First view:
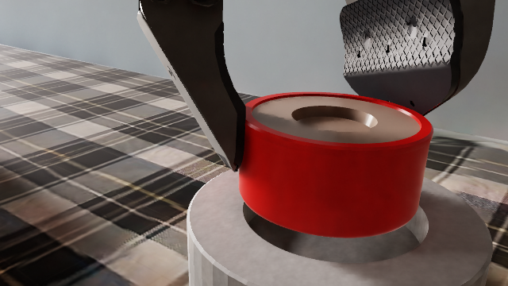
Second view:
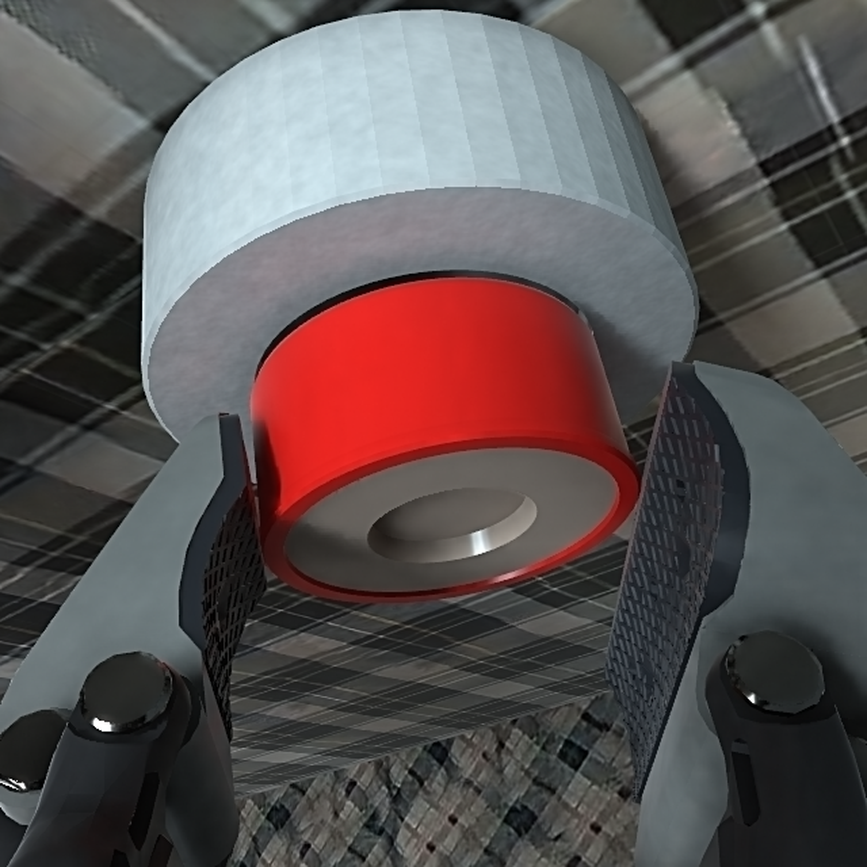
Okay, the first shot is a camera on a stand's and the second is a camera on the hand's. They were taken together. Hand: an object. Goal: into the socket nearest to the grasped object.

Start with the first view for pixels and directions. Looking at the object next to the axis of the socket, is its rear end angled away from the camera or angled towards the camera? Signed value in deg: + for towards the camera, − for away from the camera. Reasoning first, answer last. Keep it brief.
Leading end at (325, 194)
20 mm back along its center line: (332, 130)
If it were straight, that would be at (330, 130)
The difference has a component of 0.5 px away from the camera
At about 1.16 px/mm, that's 0.5 / 1.16 = 0.4 mm
Its rear end leans asin(0.4 / 20) = 1° that way, so its leading end points towards the camera
Answer: -1

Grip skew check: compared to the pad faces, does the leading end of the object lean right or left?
Left

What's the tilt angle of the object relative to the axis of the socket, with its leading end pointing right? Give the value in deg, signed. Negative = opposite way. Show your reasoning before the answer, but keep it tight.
Leading end at (325, 194)
20 mm back along its center line: (332, 130)
If it were straight, that would be at (330, 130)
The difference has a component of 1.7 px right
At about 3.6 px/mm, that's 1.7 / 3.6 = 0.5 mm
Its rear end leans asin(0.5 / 20) = 1° that way, so its leading end points left
Answer: -1

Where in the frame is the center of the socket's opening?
(333, 209)

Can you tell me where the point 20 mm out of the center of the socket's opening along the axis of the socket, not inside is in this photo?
(338, 145)

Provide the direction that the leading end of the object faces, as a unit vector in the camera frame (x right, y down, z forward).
[-0.04, 0.94, 0.34]

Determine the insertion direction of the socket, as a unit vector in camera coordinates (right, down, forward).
[-0.02, 0.93, 0.36]

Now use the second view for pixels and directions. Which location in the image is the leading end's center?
(424, 384)

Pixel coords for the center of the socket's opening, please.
(426, 380)

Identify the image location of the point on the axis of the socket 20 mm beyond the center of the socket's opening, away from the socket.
(445, 495)

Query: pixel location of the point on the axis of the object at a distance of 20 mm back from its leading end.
(447, 503)

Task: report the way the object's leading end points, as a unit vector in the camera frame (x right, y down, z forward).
[-0.17, -0.86, 0.49]

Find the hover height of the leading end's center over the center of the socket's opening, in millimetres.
3.2 mm

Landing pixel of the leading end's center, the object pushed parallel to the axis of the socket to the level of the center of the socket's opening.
(421, 367)

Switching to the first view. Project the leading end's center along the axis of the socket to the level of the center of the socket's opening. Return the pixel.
(325, 203)

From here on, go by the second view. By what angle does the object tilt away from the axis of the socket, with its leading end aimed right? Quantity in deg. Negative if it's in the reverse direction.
-2
